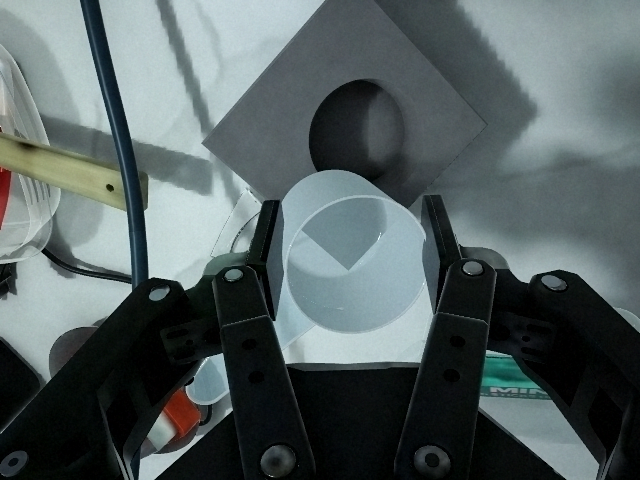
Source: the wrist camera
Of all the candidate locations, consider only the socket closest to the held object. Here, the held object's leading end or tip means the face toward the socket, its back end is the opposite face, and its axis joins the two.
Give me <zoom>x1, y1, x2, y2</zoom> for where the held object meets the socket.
<zoom>160, 20, 550, 410</zoom>
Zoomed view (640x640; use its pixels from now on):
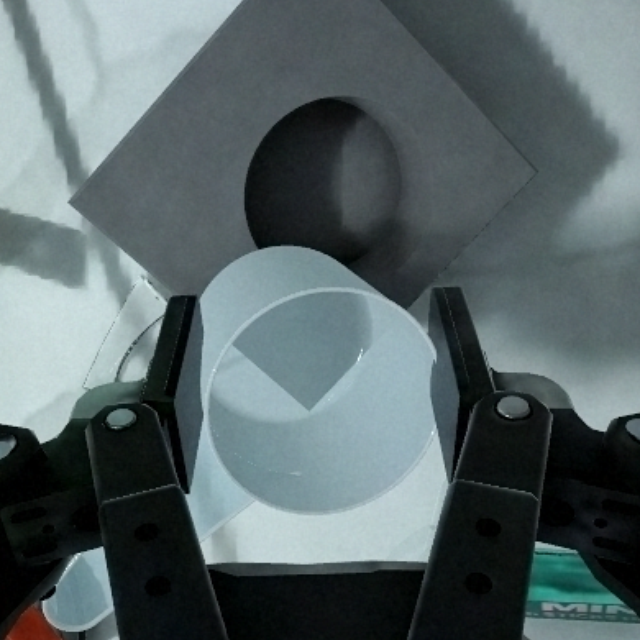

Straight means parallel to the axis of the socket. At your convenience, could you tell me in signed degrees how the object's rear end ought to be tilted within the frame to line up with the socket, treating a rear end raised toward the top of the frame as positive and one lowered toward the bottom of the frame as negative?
+2°

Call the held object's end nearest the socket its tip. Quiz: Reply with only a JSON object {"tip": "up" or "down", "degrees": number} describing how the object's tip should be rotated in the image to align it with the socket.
{"tip": "down", "degrees": 2}

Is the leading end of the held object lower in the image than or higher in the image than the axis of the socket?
Lower

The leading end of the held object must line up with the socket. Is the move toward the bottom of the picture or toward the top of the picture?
Up

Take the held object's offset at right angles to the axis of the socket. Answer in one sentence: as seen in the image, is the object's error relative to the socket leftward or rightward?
Its error is leftward.

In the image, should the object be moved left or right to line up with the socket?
Right

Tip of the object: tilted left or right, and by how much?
Left by 2°

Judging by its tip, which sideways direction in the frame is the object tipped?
Left

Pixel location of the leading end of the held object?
x=280, y=334

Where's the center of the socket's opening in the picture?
x=340, y=197

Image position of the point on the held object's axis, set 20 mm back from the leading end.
x=297, y=360

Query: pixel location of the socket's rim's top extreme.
x=343, y=95

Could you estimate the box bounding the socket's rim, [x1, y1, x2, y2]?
[244, 95, 433, 292]

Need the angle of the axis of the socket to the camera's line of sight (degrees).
14°

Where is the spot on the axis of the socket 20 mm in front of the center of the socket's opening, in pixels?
x=359, y=206

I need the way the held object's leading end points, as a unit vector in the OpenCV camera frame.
[-0.17, -0.32, 0.93]

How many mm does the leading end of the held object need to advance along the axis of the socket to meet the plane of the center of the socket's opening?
Unclear when looking along the axis: about 0 to 16 mm. A side view would settle it.

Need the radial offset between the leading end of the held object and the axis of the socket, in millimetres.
35.9 mm
